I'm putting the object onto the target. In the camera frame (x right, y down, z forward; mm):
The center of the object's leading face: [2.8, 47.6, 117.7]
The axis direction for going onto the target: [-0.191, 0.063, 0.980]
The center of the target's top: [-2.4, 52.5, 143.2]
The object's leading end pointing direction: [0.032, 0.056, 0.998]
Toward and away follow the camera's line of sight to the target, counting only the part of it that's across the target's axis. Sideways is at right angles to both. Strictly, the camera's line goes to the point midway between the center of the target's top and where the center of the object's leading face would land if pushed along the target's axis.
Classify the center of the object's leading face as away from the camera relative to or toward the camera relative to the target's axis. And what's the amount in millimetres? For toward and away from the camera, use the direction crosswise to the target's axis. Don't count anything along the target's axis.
Toward, 2.7 mm
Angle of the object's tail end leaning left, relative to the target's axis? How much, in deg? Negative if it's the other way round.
11
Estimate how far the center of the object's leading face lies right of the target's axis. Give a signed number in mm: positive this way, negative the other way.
1.9
